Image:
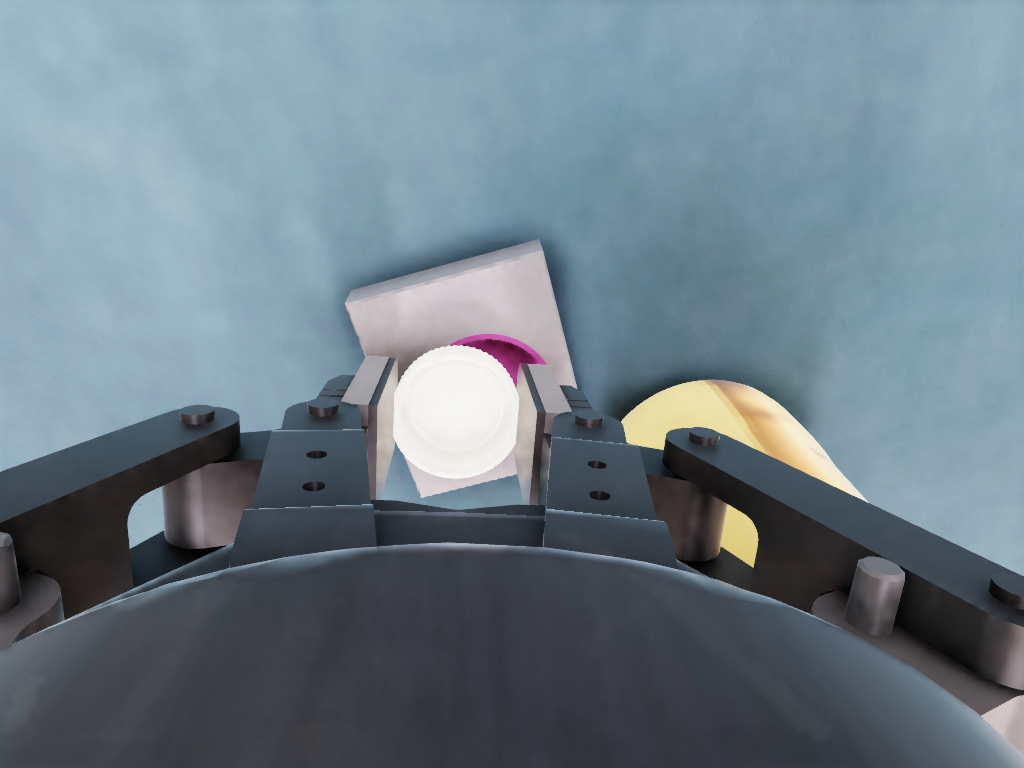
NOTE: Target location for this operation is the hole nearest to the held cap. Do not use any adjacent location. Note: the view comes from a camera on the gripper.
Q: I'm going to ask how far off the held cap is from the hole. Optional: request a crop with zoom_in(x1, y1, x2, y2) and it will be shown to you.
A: zoom_in(260, 200, 620, 560)
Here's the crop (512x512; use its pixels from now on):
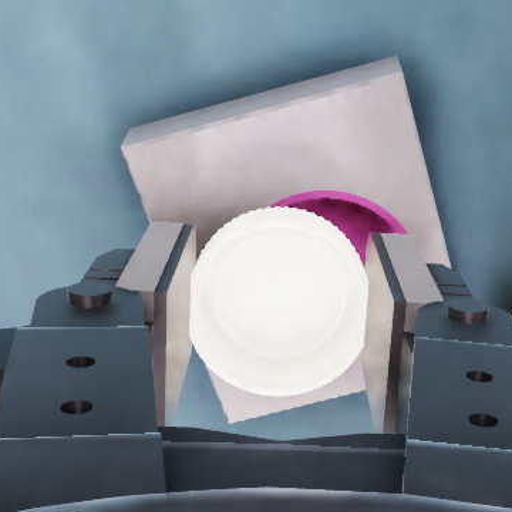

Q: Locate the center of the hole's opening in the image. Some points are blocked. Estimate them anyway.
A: [324, 279]

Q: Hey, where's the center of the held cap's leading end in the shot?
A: [279, 288]

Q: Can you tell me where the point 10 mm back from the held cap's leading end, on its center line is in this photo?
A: [279, 308]

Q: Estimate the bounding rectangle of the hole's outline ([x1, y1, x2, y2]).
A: [237, 198, 411, 353]

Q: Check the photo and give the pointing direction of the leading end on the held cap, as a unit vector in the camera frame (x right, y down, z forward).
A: [-0.07, -0.29, 0.95]

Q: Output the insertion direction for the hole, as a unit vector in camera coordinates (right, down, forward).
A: [-0.04, -0.43, 0.90]

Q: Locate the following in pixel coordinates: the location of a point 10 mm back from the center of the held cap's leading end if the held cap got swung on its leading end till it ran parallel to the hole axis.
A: [278, 317]

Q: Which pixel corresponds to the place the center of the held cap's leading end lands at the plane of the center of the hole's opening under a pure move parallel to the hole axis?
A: [280, 269]

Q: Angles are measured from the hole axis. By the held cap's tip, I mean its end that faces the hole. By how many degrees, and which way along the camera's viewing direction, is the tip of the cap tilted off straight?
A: 9° away from the camera

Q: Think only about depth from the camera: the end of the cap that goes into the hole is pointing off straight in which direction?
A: Away from the camera

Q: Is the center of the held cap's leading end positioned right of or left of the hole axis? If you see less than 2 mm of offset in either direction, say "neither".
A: left

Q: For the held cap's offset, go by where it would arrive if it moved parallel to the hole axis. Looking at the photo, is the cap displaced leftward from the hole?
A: Yes

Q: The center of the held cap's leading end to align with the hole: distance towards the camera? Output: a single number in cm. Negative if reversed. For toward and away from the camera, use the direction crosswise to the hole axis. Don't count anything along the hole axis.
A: -0.2

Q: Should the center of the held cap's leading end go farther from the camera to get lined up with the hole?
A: yes

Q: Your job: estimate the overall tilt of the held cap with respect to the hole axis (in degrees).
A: 9
